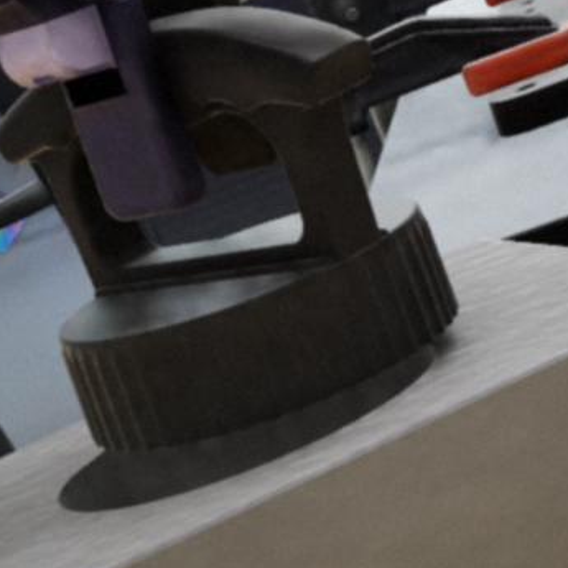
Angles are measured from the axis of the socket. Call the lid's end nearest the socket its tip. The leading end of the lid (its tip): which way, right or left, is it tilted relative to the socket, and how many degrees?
Left, 2°
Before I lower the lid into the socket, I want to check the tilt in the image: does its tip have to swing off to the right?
Yes
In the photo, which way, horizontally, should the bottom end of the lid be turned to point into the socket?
Right
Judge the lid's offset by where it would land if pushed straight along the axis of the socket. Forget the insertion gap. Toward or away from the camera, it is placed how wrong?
Too far away from the camera
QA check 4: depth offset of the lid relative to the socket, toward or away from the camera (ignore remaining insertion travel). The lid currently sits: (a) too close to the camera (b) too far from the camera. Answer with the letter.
b
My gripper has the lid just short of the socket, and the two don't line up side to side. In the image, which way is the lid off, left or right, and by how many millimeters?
Right, 8 mm
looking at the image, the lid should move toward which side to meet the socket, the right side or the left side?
the left side
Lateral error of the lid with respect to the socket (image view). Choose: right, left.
Right
